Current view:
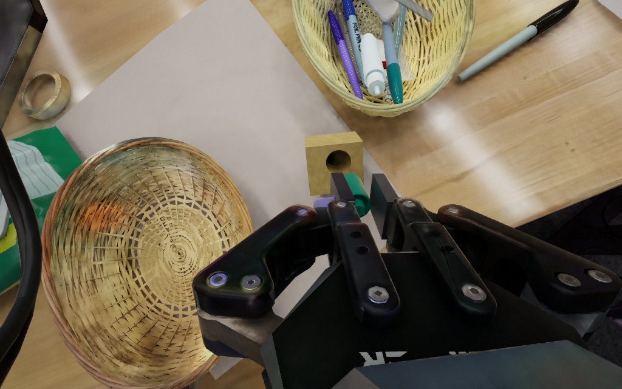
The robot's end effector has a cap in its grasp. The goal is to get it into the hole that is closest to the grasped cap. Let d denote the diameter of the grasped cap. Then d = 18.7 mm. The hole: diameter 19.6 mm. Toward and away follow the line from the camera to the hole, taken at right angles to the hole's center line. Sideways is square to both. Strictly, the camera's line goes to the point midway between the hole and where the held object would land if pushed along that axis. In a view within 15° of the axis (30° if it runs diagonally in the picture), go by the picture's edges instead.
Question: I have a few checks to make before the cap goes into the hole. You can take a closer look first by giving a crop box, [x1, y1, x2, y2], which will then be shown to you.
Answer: [270, 120, 380, 230]
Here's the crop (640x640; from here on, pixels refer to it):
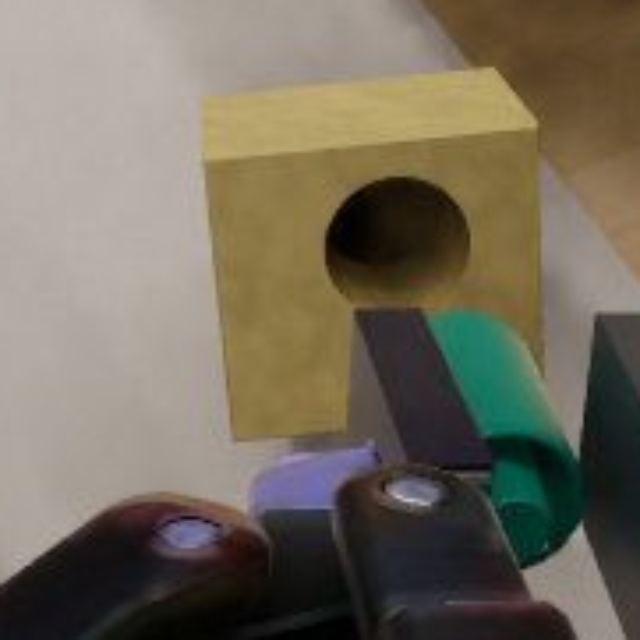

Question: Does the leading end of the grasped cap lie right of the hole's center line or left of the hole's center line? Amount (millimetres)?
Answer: Right, 0.5 mm

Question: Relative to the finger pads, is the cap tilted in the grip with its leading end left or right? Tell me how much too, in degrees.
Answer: Left, 0.8 degrees

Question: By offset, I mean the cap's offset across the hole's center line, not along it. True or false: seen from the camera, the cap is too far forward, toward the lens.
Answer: False

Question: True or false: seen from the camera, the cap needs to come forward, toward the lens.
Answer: True
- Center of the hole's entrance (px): (397, 248)
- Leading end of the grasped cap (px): (455, 388)
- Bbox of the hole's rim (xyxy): [324, 176, 470, 316]
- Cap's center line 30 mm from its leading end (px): (503, 504)
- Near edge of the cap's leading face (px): (428, 317)
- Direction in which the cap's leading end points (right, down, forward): [-0.04, -0.41, 0.91]
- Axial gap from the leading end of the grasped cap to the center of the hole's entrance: 34.9 mm
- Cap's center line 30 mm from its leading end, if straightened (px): (501, 506)
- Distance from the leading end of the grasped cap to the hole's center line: 6.2 mm
